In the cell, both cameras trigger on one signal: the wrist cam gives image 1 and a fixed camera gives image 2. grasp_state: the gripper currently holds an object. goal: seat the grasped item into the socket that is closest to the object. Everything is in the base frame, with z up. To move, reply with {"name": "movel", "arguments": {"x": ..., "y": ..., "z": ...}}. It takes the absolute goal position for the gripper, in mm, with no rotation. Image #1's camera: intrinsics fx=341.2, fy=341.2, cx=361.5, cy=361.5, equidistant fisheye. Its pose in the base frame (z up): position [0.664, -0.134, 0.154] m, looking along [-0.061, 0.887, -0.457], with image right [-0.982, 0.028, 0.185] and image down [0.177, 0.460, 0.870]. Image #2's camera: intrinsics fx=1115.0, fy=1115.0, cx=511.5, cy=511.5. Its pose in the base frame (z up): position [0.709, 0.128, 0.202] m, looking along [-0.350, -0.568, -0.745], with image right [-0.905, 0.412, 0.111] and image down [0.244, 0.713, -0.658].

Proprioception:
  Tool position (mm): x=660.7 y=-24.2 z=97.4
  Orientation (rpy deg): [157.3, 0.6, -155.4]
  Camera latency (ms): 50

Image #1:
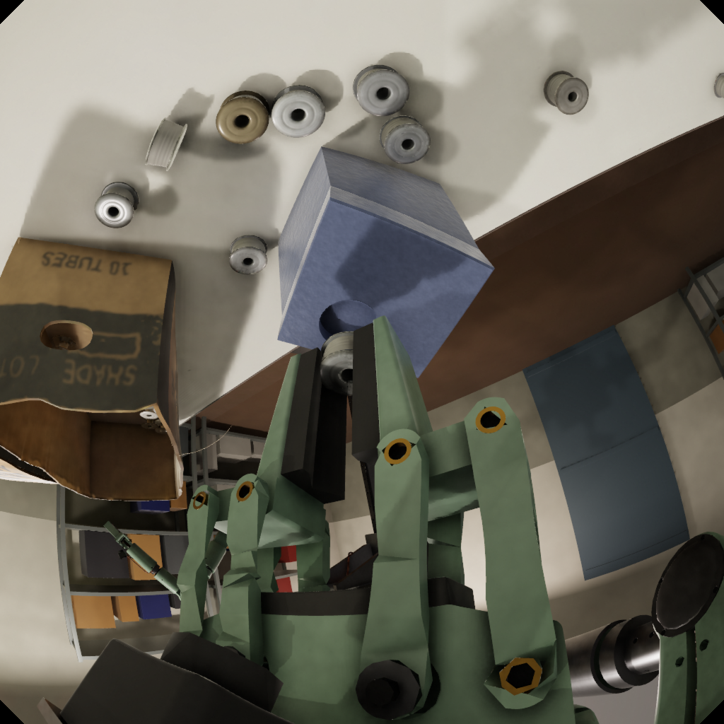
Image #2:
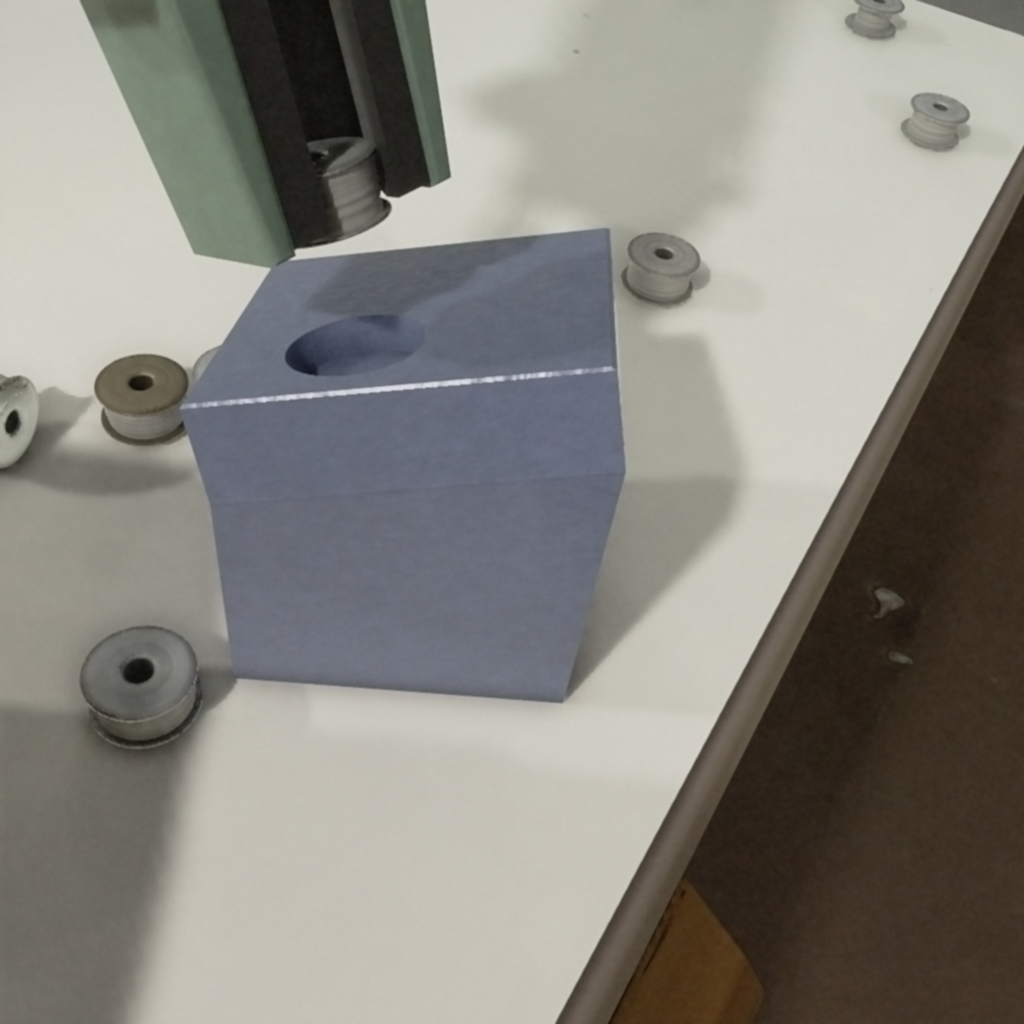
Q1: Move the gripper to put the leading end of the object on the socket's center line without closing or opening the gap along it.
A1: {"name": "movel", "arguments": {"x": 660.7, "y": -22.5, "z": 98.0}}
